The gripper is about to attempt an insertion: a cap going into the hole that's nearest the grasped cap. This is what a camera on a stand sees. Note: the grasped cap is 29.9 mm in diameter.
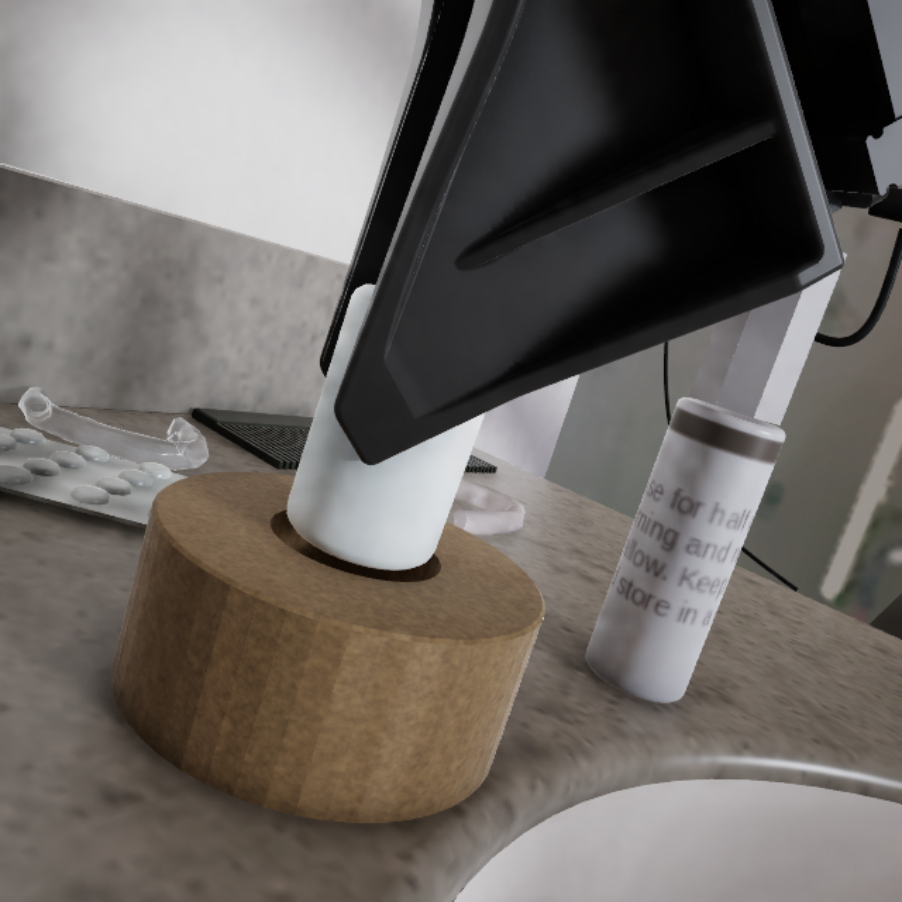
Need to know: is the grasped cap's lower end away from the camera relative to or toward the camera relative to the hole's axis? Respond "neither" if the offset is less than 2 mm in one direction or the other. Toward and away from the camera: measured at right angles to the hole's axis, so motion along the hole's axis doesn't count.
neither
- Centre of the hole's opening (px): [357, 542]
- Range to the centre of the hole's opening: 17.1 cm
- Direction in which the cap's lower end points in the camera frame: [-0.33, 0.91, 0.25]
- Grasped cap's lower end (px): [358, 536]
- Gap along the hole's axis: 0.16 cm
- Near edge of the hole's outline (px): [348, 572]
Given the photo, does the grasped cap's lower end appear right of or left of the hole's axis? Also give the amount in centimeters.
Left, 0.01 cm
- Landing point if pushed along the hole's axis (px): [356, 543]
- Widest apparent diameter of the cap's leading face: 151 px
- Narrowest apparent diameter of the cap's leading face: 57 px
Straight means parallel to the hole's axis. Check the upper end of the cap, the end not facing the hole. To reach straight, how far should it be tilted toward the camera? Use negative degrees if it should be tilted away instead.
-4°
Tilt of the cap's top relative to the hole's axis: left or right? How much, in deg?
Right, 2°
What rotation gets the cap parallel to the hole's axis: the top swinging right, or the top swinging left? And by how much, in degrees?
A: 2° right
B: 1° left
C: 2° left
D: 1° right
C
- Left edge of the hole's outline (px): [271, 517]
